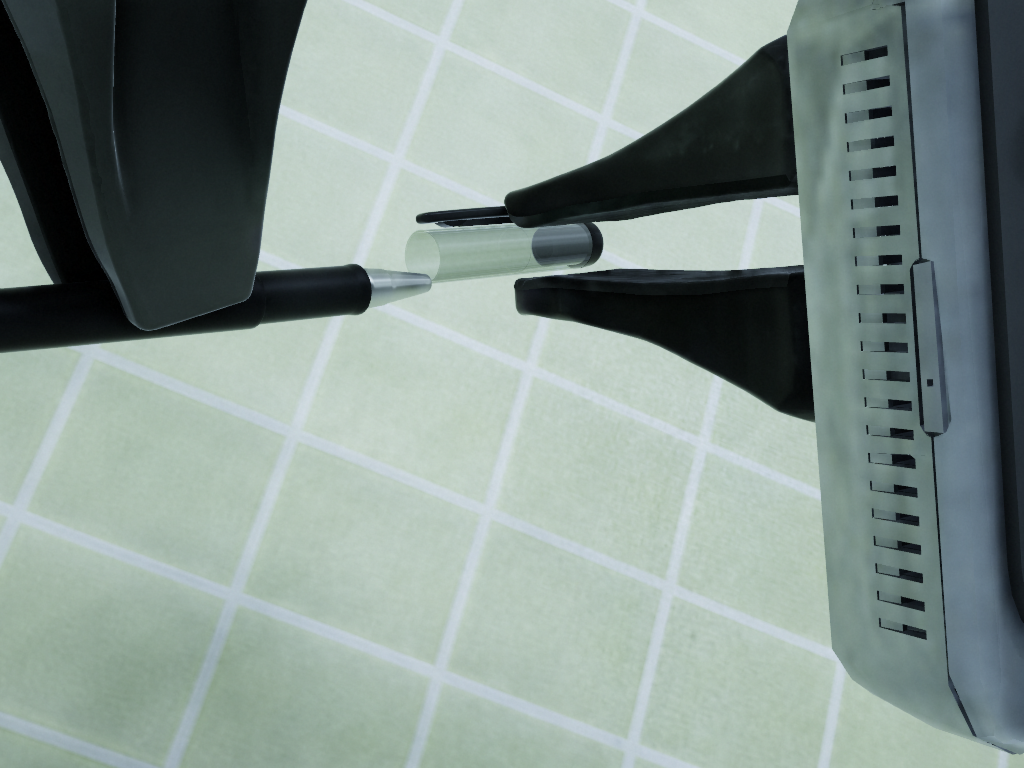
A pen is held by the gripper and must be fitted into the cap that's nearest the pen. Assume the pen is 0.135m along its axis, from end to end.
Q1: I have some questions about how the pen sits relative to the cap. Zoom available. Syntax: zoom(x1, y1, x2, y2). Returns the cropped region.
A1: zoom(270, 80, 580, 390)
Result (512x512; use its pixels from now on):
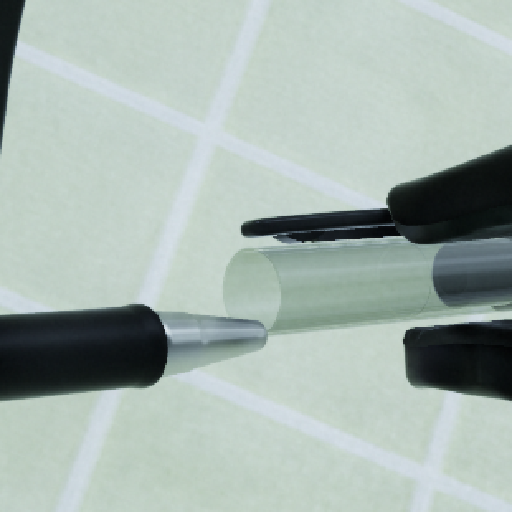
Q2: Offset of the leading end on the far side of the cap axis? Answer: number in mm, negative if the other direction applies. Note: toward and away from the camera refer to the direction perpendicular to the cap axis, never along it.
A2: -6.6
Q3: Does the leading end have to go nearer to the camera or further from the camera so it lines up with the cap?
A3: further
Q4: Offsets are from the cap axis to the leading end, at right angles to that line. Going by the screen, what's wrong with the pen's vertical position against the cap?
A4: It's low
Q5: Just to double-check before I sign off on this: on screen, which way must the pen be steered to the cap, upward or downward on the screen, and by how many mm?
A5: Upward, 4.5 mm
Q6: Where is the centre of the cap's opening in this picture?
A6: [251, 292]
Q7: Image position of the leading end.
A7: [258, 335]
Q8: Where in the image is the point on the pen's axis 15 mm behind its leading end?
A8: [145, 345]
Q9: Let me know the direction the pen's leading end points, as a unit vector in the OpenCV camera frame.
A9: [0.72, -0.11, 0.69]
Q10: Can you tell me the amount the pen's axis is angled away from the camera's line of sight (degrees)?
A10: 49.2
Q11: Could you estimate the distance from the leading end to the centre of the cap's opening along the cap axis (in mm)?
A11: 5.3
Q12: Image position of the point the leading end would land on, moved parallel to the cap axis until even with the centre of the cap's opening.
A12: [296, 331]
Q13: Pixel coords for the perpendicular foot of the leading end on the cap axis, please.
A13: [213, 296]
